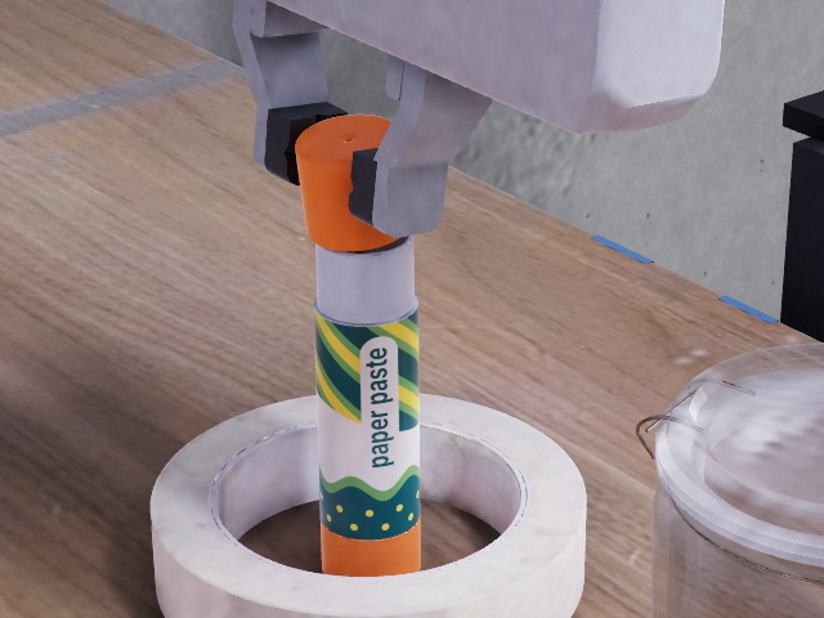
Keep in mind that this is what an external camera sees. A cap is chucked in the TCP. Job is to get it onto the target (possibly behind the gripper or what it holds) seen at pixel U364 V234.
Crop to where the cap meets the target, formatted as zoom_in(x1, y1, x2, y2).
zoom_in(260, 120, 440, 300)
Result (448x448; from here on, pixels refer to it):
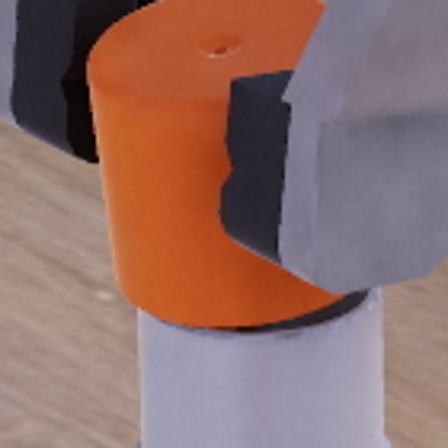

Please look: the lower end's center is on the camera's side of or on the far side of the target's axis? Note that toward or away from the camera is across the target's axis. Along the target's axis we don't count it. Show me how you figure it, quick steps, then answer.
Lower end at (247, 260), target at (259, 285)
Gap along the axis ≈ 2.1 mm
Pushed straight on, it lands at (248, 279)
Its miss has a component of 6.4 px away from the camera
Scale that way ≈ 4.08 px/mm
Offset = 6.4 / 4.08 = 1.6 mm
Answer: Far side

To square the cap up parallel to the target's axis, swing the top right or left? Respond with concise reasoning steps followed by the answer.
Lower end at (247, 260)
20 mm back along its center line: (224, 82)
If it were straight, that would be at (244, 74)
The difference has a component of 19.3 px left
At about 10.21 px/mm, that's 19.3 / 10.21 = 1.9 mm
Its top leans asin(1.9 / 20) = 5° that way, so its lower end points right
Answer: Right

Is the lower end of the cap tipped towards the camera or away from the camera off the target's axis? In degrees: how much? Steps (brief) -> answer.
If it were straight, the cap would be seen about 66° from end-on
It's seen about 61° from end-on
Its top leans 66 - 61 = 5° towards the camera, so its lower end points away from the camera
Answer: Away, 5 degrees
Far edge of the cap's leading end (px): (245, 197)
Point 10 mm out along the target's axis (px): (257, 193)
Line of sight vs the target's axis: 66 degrees
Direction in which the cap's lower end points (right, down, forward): [0.10, 0.85, 0.52]
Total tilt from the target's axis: 7 degrees
